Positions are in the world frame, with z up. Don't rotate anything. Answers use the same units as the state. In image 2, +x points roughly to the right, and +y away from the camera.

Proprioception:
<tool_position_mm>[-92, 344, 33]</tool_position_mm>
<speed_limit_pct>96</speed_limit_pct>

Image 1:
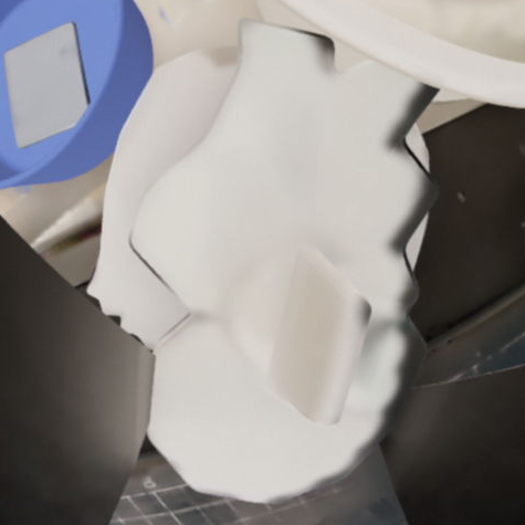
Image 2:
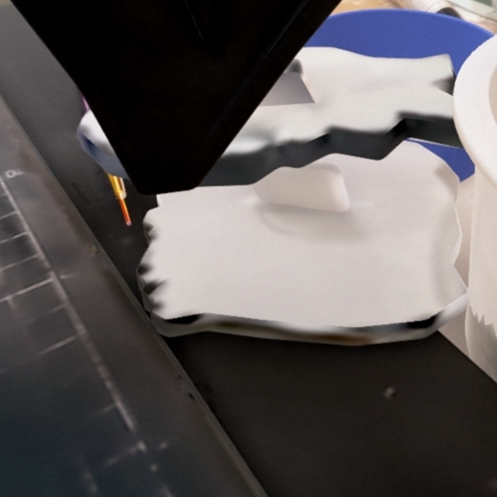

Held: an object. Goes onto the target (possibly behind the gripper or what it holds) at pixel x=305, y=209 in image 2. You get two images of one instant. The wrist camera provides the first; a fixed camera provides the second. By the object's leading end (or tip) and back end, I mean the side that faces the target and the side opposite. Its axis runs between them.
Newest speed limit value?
96%
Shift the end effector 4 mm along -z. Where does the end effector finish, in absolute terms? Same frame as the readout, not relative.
[-92, 344, 29]
